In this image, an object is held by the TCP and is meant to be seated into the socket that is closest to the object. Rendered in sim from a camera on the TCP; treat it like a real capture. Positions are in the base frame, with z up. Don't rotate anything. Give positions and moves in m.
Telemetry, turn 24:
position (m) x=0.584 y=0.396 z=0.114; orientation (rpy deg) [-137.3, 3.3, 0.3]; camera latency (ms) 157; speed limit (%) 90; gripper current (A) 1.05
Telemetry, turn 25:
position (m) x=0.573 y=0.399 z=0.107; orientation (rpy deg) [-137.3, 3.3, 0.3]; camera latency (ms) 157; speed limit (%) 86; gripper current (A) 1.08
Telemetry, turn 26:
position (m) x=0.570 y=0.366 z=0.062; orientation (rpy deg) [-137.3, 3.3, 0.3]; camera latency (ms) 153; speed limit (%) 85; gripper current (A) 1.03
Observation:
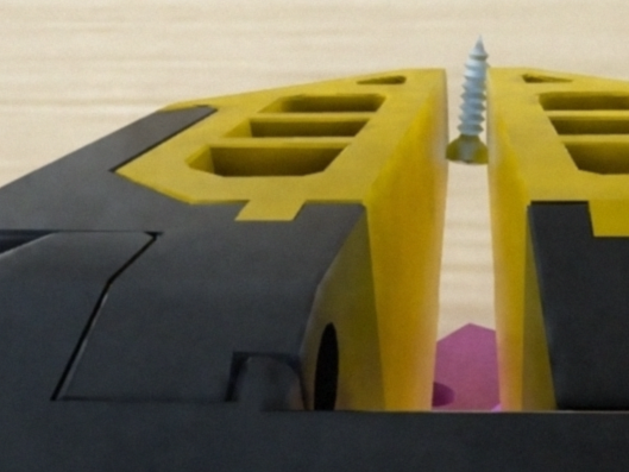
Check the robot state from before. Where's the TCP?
x=0.570 y=0.366 z=0.062
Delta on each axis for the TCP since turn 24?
x=-0.014 y=-0.030 z=-0.052
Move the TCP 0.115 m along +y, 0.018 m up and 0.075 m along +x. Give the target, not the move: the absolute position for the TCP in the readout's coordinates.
x=0.645 y=0.481 z=0.080
